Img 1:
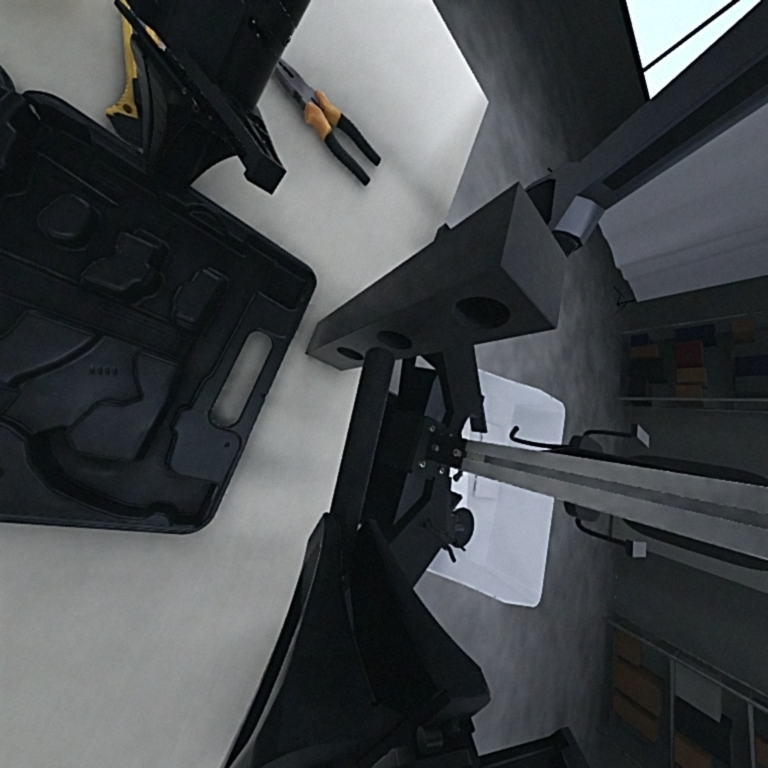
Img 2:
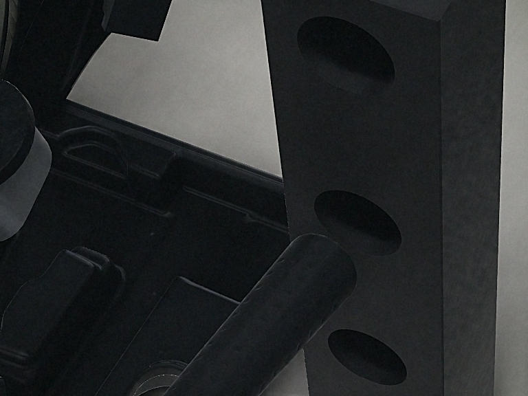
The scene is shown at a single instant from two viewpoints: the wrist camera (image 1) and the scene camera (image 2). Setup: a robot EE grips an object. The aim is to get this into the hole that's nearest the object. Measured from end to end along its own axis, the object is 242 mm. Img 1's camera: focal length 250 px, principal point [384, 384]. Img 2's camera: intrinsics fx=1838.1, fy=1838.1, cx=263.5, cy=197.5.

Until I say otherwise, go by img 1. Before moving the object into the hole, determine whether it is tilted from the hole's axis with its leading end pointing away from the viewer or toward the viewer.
Away
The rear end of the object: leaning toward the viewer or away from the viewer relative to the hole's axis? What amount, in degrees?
14° toward
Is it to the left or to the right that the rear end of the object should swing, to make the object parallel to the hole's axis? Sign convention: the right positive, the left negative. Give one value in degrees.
-5
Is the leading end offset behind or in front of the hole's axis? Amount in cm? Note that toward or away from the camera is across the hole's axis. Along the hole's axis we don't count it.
0.25 cm behind
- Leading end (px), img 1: [380, 355]
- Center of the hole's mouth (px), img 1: [394, 340]
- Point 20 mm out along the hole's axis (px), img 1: [386, 365]
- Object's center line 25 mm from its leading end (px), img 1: [374, 384]
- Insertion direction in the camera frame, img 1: [0.29, -0.92, 0.24]
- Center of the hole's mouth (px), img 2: [357, 223]
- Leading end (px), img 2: [325, 263]
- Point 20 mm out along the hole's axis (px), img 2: [326, 276]
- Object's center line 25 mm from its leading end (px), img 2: [281, 314]
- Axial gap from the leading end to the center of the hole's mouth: 1.31 cm
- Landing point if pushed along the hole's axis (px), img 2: [345, 229]
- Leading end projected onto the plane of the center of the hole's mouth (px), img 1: [386, 339]
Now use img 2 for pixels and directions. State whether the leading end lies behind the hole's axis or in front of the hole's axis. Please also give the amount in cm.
0.63 cm behind
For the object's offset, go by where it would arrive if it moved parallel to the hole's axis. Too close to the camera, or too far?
Too far.
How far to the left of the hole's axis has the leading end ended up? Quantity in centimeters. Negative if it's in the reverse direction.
0.21
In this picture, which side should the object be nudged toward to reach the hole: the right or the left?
It should be nudged toward the right.
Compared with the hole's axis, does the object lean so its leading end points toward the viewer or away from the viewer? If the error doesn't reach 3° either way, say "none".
Away
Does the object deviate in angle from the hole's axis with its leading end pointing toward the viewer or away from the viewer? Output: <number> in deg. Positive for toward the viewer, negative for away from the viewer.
-13
